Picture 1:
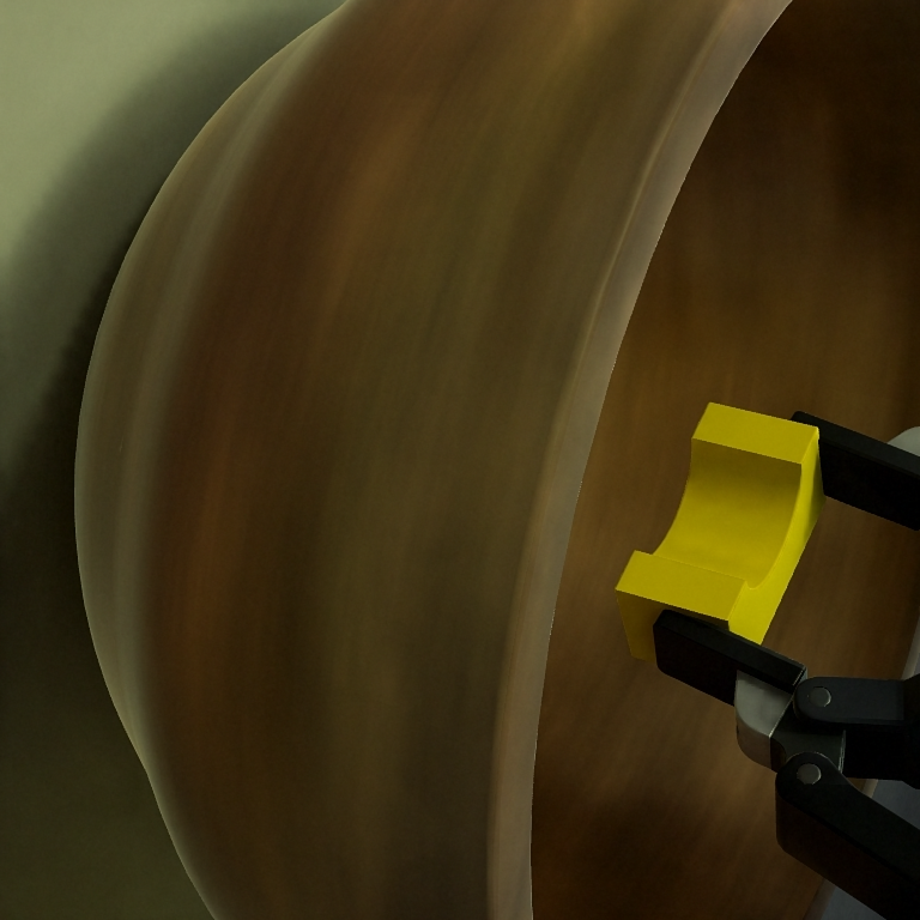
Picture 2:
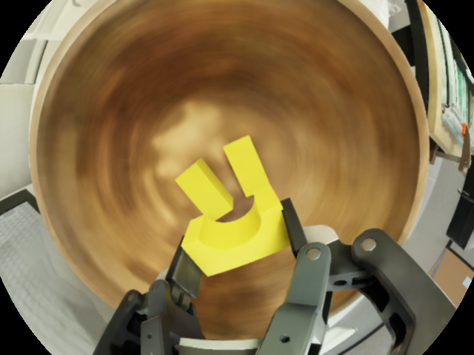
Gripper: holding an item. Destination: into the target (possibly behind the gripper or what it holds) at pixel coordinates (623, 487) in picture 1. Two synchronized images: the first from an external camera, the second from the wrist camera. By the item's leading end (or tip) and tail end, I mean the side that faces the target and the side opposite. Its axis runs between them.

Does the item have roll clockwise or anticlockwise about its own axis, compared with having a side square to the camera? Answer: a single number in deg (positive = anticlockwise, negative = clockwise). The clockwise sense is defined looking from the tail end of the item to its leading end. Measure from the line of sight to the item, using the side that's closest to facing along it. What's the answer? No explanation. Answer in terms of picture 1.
-33
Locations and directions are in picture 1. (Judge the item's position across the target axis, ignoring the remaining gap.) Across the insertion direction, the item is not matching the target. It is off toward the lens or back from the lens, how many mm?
Back from the lens, 19 mm.
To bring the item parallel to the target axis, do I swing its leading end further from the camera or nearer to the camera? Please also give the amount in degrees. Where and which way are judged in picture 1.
further, 1°
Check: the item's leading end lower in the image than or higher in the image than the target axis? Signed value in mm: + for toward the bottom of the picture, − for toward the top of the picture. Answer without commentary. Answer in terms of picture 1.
+7
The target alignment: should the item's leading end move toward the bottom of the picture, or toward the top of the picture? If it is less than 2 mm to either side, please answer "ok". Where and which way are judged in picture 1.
up
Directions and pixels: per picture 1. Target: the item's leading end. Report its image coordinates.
[669, 528]
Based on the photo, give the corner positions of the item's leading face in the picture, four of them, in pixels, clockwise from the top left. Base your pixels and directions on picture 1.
[708, 401], [721, 473], [630, 656], [613, 588]
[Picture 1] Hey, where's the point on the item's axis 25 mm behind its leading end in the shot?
[764, 552]
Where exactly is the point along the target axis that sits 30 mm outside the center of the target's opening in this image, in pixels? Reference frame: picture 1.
[737, 515]
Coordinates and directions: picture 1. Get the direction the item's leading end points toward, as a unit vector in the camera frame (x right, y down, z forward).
[-0.88, -0.23, 0.42]
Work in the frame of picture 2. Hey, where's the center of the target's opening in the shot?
[219, 195]
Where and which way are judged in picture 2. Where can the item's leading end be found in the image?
[238, 219]
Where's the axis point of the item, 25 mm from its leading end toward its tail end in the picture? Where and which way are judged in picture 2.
[239, 242]
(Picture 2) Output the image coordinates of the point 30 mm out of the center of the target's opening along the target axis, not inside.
[214, 216]
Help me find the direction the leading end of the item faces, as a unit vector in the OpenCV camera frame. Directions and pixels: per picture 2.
[-0.03, -0.31, 0.95]
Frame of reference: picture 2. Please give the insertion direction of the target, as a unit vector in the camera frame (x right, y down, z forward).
[-0.01, -0.29, 0.96]
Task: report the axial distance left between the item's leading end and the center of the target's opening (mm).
7 mm
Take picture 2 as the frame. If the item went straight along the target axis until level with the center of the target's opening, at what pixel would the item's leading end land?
[237, 214]
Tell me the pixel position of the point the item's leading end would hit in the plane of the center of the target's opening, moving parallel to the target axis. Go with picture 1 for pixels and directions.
[643, 521]
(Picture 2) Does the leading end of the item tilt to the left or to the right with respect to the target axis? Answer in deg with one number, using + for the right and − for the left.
-1
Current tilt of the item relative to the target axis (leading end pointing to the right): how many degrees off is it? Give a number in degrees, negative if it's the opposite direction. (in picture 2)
-1
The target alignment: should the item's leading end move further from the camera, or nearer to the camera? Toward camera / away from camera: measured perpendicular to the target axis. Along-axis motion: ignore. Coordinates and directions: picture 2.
nearer
